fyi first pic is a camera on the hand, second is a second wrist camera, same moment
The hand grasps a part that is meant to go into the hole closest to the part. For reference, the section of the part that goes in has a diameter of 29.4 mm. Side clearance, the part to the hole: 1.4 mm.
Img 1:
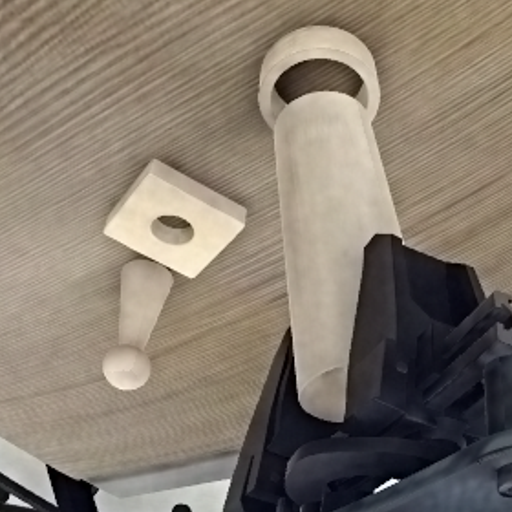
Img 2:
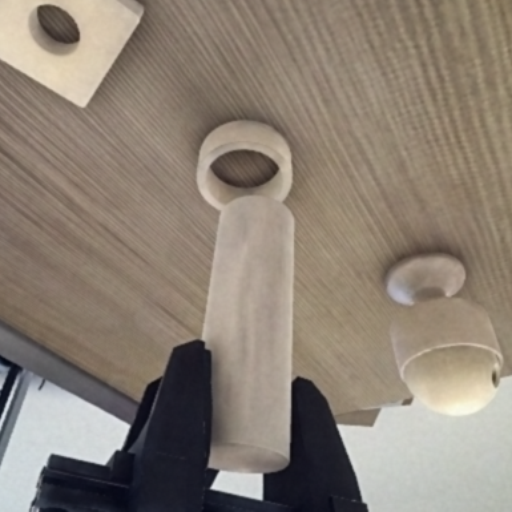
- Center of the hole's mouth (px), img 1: (319, 100)
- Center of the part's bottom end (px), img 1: (321, 128)
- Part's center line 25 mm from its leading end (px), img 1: (332, 185)
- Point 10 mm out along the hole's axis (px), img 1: (320, 118)
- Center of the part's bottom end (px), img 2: (256, 219)
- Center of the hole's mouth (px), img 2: (244, 181)
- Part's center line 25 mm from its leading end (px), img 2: (252, 271)
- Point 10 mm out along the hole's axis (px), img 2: (243, 197)
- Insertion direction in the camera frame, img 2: [0.04, -0.73, 0.68]
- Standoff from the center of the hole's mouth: 23.2 mm
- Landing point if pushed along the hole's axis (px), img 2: (257, 182)
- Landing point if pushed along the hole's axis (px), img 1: (319, 86)

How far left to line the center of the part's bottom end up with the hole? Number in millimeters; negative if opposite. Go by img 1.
0.4

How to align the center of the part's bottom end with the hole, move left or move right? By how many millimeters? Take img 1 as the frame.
0.4 mm left

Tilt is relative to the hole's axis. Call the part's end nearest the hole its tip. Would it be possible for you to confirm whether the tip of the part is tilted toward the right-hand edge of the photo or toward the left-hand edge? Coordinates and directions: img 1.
It is tilted toward the left-hand edge.

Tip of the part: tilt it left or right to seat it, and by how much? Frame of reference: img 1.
Right by 5°

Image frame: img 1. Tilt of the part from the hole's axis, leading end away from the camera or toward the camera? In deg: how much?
3° toward

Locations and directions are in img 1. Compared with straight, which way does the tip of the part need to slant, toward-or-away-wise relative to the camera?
Away from the camera

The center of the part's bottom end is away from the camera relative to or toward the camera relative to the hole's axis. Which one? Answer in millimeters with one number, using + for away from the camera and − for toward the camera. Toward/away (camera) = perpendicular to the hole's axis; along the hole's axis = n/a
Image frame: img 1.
-5.7

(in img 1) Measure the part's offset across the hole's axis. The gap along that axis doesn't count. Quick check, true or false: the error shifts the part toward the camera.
True

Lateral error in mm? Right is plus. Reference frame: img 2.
5.7 mm
